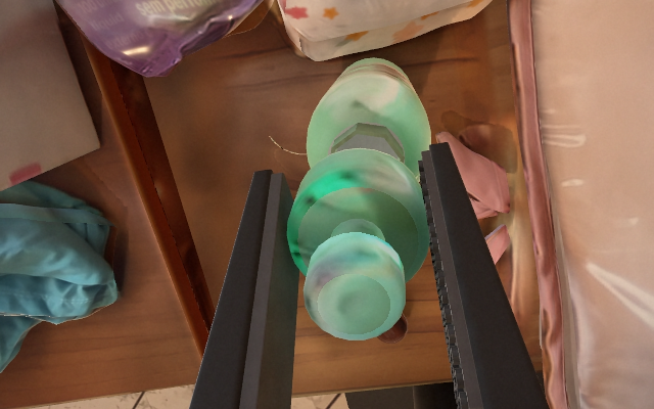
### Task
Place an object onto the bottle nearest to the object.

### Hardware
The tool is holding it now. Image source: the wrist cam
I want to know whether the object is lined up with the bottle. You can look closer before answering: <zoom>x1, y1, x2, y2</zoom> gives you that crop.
<zoom>120, 20, 440, 340</zoom>
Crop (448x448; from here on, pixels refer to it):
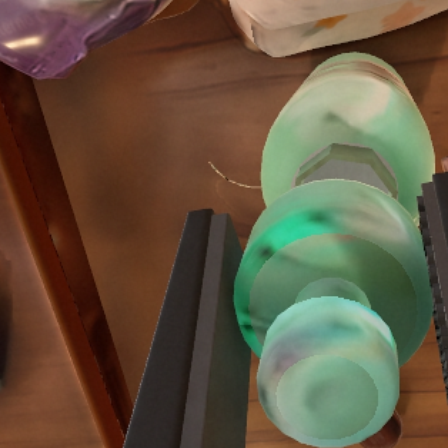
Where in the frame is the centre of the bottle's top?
(343, 205)
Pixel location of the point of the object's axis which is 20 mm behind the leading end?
(331, 316)
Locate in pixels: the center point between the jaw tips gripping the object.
(329, 241)
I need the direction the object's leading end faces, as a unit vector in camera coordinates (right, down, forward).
[0.08, -0.42, 0.91]
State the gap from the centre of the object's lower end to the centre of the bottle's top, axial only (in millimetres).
53.3
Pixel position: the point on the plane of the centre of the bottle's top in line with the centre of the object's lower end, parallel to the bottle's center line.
(344, 193)
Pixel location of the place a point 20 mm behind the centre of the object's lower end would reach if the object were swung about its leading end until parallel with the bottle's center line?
(329, 306)
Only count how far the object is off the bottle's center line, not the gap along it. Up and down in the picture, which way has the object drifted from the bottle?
Up
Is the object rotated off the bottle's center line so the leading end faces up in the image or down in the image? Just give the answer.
up
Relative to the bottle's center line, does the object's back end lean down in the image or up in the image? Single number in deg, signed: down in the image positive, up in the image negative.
+5
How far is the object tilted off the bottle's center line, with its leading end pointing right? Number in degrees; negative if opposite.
-1
